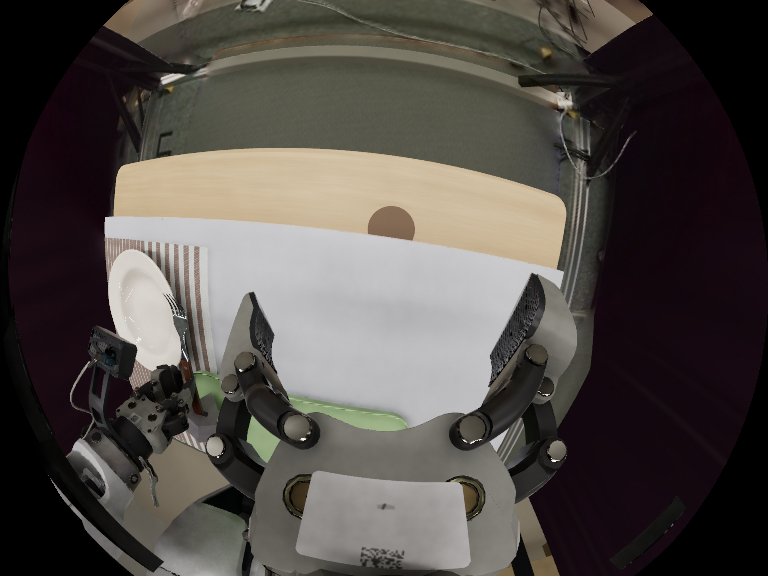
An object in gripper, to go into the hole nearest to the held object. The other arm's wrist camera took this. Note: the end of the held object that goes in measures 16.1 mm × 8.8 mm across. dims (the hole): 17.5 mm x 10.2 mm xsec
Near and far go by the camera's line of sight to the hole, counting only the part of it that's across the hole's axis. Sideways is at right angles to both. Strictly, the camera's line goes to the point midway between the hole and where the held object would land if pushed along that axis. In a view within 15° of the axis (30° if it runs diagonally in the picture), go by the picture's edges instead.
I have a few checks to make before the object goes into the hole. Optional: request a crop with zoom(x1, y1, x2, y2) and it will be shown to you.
zoom(140, 360, 240, 460)
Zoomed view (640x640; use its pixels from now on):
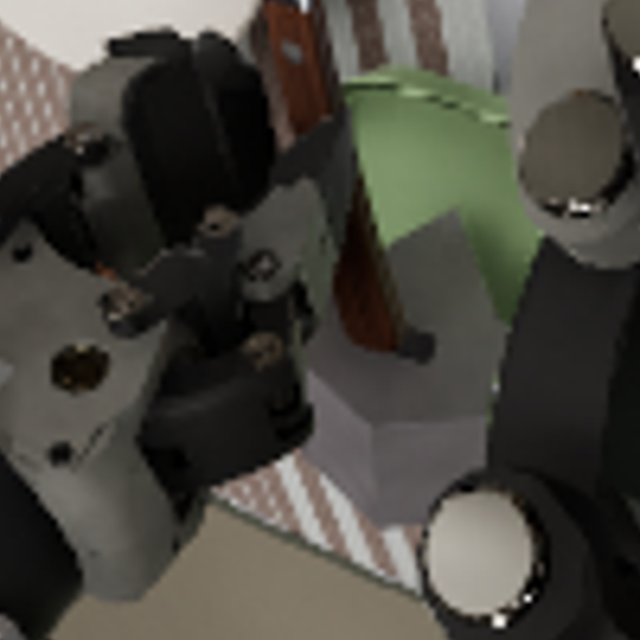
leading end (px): (379, 342)
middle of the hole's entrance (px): (402, 340)
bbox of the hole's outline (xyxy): [367, 318, 437, 362]
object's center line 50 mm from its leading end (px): (335, 181)
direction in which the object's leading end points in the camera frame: [-0.14, 0.96, 0.24]
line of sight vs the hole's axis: 40 deg
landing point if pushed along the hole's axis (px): (379, 352)
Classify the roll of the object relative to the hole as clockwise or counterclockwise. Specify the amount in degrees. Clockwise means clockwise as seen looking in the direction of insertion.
Unclear from this view: probably between 11 deg clockwise and 21 deg counterclockwise. I'd look again from closer, or from another side.
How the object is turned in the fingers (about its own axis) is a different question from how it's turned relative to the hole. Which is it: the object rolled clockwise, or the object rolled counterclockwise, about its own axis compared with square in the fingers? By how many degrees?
Unclear from this view: somewhere between 12 deg clockwise and 19 deg counterclockwise. A closer look or another angle would help.
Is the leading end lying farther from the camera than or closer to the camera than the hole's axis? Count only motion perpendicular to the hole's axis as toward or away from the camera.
closer
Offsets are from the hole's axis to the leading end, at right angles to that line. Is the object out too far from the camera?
No
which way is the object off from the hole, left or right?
left
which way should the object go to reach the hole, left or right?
right
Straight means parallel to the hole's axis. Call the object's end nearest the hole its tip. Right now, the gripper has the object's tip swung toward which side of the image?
Right
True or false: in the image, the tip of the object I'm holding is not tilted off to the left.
True
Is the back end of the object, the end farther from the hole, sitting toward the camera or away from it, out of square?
Away from it
